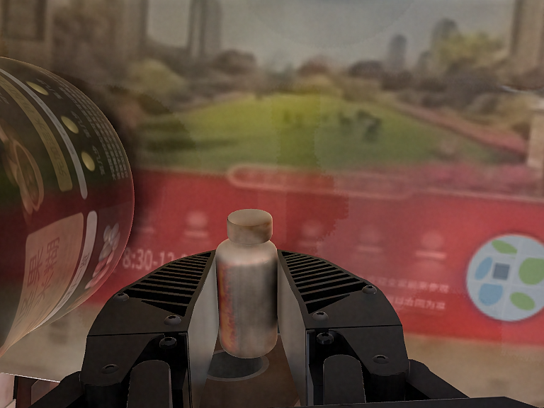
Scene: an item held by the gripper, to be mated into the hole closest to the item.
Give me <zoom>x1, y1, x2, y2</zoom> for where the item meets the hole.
<zoom>90, 118, 380, 408</zoom>
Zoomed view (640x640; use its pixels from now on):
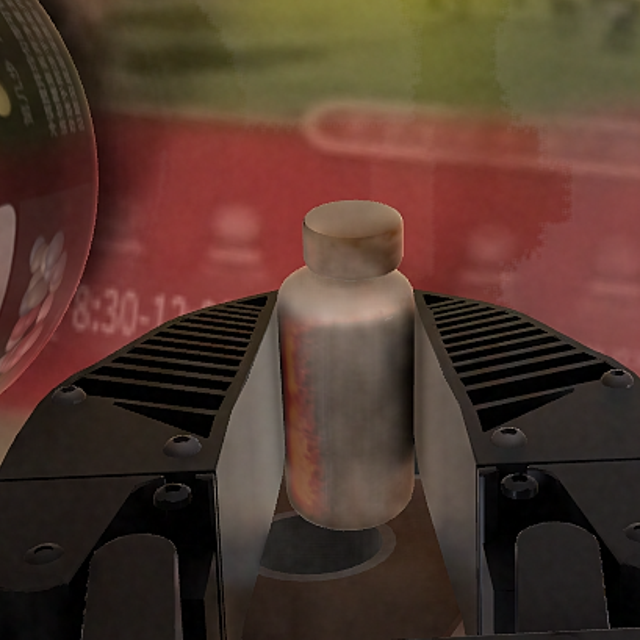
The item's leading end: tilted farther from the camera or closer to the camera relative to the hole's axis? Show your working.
If it were straight, the item would be seen about 67° from end-on
It's seen about 53° from end-on
Its back end leans 67 - 53 = 14° closer to the camera, so its leading end points farther from the camera
Final answer: Farther
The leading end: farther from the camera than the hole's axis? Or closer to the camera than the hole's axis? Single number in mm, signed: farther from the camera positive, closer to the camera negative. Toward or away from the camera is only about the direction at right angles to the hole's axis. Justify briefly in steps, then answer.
Leading end at (350, 494), hole at (314, 542)
Gap along the axis ≈ 5.6 mm
Pushed straight in, it lands at (351, 527)
Its miss has a component of 13.6 px farther from the camera
Scale that way ≈ 2.7 px/mm
Offset = 13.6 / 2.7 = 5.0 mm
Final answer: 5.0
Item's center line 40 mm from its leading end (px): (346, 272)
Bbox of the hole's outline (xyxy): [245, 513, 382, 574]
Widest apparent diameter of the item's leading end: 126 px
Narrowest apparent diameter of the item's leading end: 78 px
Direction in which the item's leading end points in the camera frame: [0.00, 0.93, 0.37]
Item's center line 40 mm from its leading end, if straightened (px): (346, 251)
